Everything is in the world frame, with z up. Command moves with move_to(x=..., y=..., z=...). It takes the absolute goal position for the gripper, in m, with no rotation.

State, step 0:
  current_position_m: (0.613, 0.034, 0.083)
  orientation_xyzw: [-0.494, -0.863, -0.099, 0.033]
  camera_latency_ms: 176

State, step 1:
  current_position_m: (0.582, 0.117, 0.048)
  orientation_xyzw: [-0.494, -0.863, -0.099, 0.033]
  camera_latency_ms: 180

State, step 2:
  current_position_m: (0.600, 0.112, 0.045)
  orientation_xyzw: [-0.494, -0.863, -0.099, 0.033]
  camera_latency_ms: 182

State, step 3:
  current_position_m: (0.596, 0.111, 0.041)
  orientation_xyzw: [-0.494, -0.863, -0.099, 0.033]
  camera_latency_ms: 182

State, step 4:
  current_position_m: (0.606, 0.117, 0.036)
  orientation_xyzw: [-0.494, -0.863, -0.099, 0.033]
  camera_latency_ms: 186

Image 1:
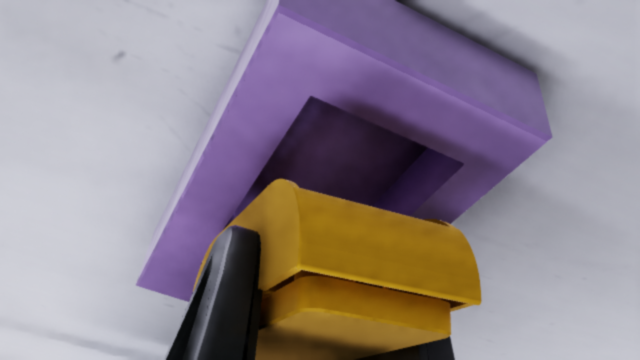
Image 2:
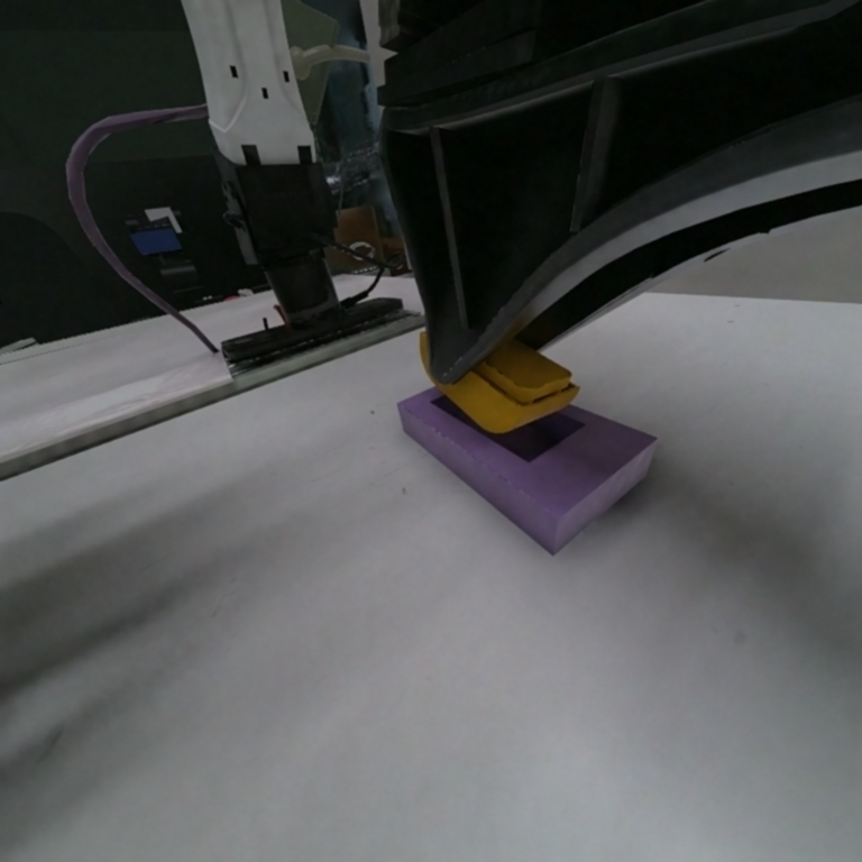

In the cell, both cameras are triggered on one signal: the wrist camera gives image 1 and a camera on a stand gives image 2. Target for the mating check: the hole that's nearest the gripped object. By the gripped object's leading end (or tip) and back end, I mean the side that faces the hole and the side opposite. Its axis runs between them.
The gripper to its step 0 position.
move_to(x=0.613, y=0.034, z=0.083)
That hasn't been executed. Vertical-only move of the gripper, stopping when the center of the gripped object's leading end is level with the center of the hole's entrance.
move_to(x=0.606, y=0.117, z=0.029)
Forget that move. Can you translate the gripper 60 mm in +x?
move_to(x=0.666, y=0.117, z=0.036)
